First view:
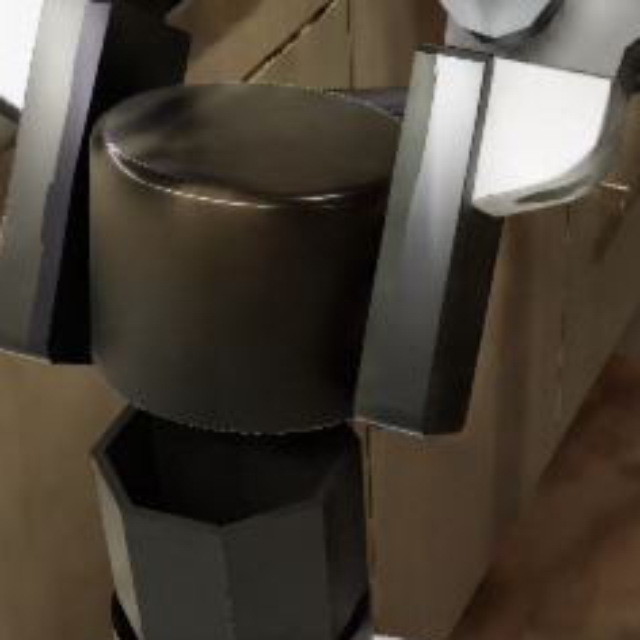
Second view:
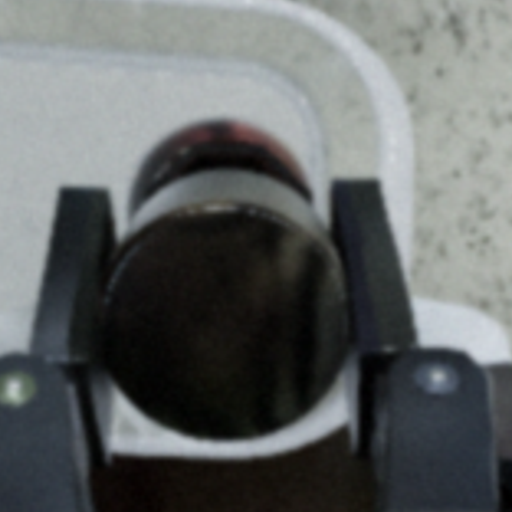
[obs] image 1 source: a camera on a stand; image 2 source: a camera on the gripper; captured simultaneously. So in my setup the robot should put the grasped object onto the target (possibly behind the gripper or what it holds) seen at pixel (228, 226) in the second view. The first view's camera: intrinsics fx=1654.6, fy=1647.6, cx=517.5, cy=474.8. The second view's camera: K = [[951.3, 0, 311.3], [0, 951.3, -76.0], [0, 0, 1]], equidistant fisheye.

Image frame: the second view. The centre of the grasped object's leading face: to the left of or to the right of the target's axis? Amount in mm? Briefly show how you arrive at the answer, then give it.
Leading end at (227, 277), target at (228, 226)
Gap along the axis ≈ 6.8 mm
Pushed straight on, it lands at (226, 272)
Its miss has a component of 2.1 px left
Scale that way ≈ 6.25 px/mm
Offset = 2.1 / 6.25 = 0.3 mm
Answer: 0.3 mm left

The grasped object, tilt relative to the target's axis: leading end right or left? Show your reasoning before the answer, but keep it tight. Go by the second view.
Leading end at (227, 277)
20 mm back along its center line: (225, 317)
If it were straight, that would be at (230, 291)
The difference has a component of 4.8 px left
At about 7.55 px/mm, that's 4.8 / 7.55 = 0.6 mm
Its back end leans asin(0.6 / 20) = 2° that way, so its leading end points right
Answer: right

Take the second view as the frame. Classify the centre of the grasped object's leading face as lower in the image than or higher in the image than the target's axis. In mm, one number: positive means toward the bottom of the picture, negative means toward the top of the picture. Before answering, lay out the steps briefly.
Leading end at (227, 277), target at (228, 226)
Gap along the axis ≈ 6.8 mm
Pushed straight on, it lands at (226, 272)
Its miss has a component of 46.3 px toward the bottom of the picture
Scale that way ≈ 6.12 px/mm
Offset = 46.3 / 6.12 = 7.6 mm
Answer: 7.6

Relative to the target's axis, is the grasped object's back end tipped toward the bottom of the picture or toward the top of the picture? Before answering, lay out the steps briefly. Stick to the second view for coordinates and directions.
Leading end at (227, 277)
20 mm back along its center line: (225, 317)
If it were straight, that would be at (230, 291)
The difference has a component of 26.1 px toward the bottom of the picture
At about 7.3 px/mm, that's 26.1 / 7.3 = 3.6 mm
Its back end leans asin(3.6 / 20) = 10° that way, so its leading end points toward the top of the picture
Answer: down
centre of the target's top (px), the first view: (225, 445)
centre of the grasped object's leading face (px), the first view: (253, 356)
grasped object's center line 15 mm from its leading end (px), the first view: (257, 229)
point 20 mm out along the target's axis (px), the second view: (231, 233)
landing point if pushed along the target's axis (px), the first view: (258, 405)

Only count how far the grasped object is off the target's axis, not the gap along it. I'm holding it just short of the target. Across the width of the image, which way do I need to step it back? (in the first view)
To the left.

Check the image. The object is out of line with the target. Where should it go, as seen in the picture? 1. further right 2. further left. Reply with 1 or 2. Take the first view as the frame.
2

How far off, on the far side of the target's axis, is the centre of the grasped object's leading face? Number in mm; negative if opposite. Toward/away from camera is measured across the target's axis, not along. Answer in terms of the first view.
6.5

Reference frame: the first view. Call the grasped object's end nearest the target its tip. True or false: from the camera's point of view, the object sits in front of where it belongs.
False
